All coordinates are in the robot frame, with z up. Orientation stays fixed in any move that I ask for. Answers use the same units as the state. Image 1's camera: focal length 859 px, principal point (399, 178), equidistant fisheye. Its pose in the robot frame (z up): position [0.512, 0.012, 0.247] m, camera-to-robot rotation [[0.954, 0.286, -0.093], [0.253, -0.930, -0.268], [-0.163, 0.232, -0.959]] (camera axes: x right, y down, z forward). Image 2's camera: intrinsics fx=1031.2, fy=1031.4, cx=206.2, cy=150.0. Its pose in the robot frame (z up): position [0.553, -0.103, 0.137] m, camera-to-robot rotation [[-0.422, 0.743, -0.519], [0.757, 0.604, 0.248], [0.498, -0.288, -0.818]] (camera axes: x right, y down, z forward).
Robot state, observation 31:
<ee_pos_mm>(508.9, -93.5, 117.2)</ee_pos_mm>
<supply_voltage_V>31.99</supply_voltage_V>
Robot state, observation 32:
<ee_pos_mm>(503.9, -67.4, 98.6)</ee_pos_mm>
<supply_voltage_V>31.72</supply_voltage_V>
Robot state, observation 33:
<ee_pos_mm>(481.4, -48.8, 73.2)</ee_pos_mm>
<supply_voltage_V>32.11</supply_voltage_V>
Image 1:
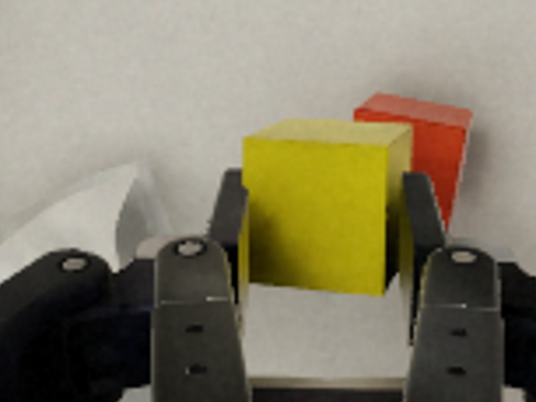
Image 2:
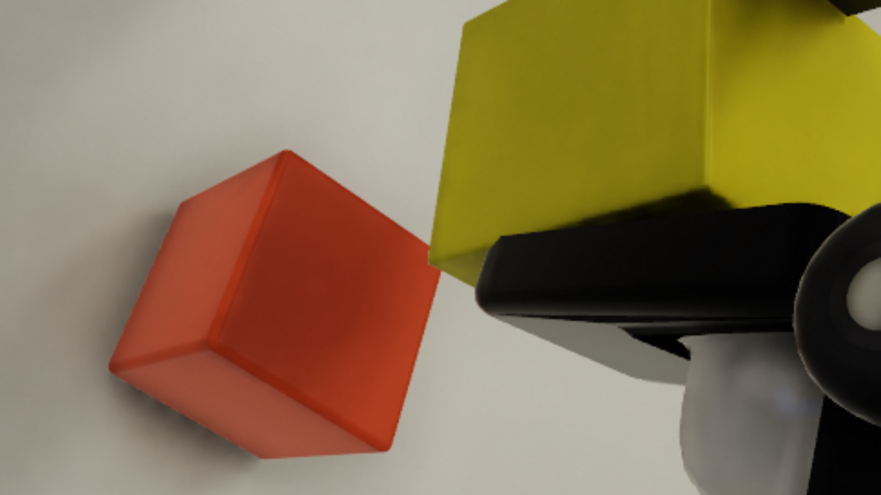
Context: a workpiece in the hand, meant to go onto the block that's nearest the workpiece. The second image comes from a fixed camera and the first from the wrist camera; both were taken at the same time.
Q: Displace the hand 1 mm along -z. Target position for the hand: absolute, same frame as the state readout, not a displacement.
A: (481.4, -48.8, 72.2)
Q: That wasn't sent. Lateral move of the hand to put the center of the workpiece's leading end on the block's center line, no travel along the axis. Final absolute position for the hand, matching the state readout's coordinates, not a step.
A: (489.4, -50.3, 73.2)
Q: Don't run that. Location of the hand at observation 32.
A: (503.9, -67.4, 98.6)
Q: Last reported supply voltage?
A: 32.11 V
